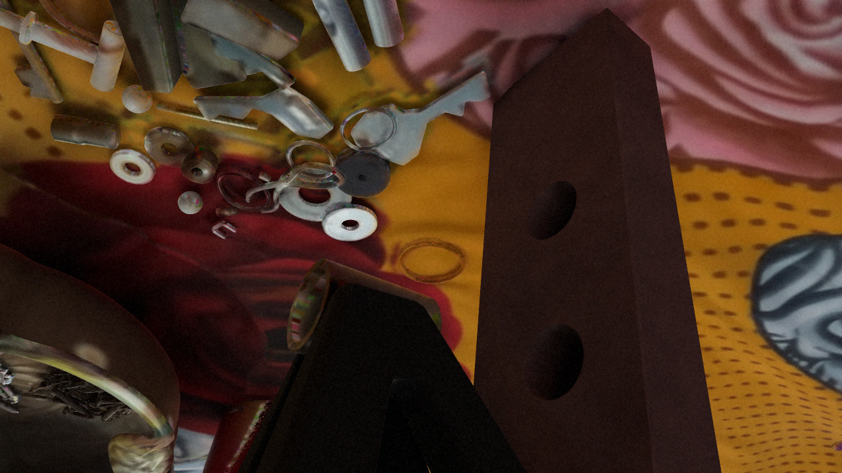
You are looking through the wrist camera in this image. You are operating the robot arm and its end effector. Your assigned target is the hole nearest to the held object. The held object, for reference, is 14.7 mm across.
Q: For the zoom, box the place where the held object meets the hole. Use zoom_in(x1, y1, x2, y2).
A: zoom_in(220, 73, 620, 473)
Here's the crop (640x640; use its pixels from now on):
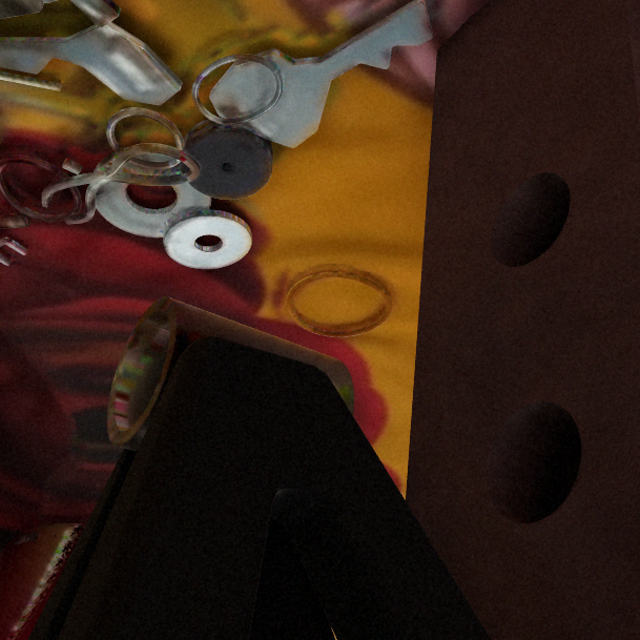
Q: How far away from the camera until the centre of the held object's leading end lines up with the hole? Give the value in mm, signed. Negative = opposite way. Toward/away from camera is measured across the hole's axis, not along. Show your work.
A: Leading end at (313, 424), hole at (531, 460)
Gap along the axis ≈ 34.0 mm
Pushed straight in, it lands at (535, 512)
Its miss has a component of 20.9 px closer to the camera
Scale that way ≈ 5.86 px/mm
Offset = 20.9 / 5.86 = 3.6 mm
Final answer: 3.6
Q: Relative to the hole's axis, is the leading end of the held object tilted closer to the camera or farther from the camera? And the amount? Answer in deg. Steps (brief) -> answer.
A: Leading end at (313, 424)
10 mm back along its center line: (231, 398)
If it were straight, that would be at (233, 393)
The difference has a component of 0.0 px farther from the camera
At about 4.13 px/mm, that's 0.0 / 4.13 = 0.0 mm
Its tail end leans asin(0.0 / 10) = 0° that way
Final answer: 0°
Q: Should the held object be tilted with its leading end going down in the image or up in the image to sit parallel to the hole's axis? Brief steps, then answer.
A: Leading end at (313, 424)
10 mm back along its center line: (231, 398)
If it were straight, that would be at (233, 393)
The difference has a component of 5.8 px down in the image
At about 10.09 px/mm, that's 5.8 / 10.09 = 0.6 mm
Its tail end leans asin(0.6 / 10) = 3° that way, so its leading end points up in the image
Final answer: down
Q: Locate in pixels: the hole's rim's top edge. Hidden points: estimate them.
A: (552, 402)
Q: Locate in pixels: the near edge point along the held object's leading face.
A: (347, 441)
